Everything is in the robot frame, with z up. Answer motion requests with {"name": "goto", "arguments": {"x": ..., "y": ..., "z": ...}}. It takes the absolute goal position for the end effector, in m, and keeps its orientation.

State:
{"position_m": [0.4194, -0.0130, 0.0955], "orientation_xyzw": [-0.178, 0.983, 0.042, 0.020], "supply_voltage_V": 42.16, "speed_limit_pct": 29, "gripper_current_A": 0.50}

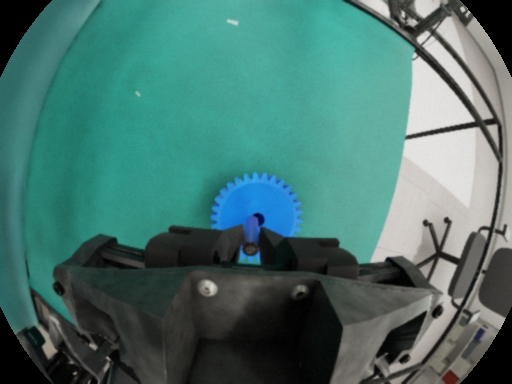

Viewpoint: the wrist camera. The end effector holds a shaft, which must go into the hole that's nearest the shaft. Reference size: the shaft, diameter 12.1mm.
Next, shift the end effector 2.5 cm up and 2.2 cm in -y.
{"name": "goto", "arguments": {"x": 0.4194, "y": -0.0350, "z": 0.1205}}
